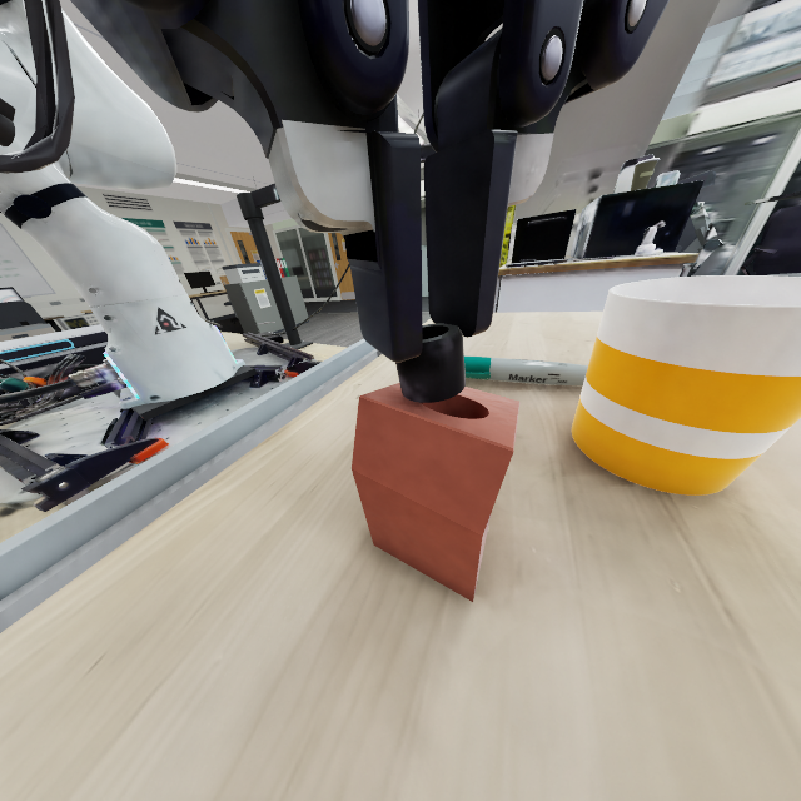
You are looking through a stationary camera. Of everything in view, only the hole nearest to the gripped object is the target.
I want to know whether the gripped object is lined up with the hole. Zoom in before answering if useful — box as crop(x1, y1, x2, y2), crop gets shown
crop(300, 260, 520, 480)
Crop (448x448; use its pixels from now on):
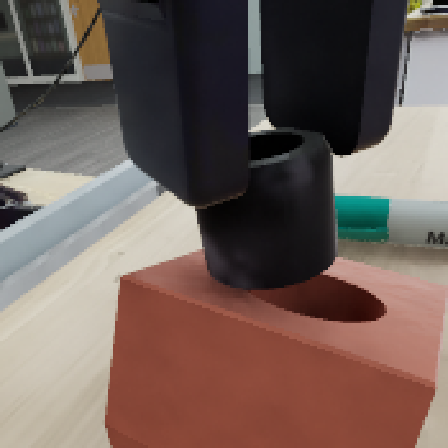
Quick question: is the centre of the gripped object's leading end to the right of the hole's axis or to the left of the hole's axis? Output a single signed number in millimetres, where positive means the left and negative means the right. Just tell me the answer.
7.4
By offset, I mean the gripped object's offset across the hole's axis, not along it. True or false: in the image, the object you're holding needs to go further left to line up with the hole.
False
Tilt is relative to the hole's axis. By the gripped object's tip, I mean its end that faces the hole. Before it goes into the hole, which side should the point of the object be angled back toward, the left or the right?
It should be angled back toward the left.
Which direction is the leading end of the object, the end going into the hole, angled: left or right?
right
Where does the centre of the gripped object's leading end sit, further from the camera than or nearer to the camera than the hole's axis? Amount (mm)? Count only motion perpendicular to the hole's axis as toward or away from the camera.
2.2 mm nearer
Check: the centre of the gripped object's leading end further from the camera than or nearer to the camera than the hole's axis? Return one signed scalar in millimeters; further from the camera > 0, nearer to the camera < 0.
-2.2
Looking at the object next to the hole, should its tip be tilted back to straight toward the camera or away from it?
Its tip should be tilted back toward the camera.
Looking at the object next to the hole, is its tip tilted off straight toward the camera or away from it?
Its tip is tilted off away from the camera.
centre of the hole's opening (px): (311, 291)
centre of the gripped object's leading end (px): (270, 255)
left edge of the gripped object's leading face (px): (208, 257)
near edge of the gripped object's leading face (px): (265, 289)
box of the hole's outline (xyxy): [239, 266, 386, 322]
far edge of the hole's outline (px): (312, 271)
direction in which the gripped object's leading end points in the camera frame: [0.18, 0.85, 0.49]
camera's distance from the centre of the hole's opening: 7.9 cm
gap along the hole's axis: 5.0 mm
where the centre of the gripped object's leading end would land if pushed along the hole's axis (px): (264, 284)
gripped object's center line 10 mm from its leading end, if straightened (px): (284, 191)
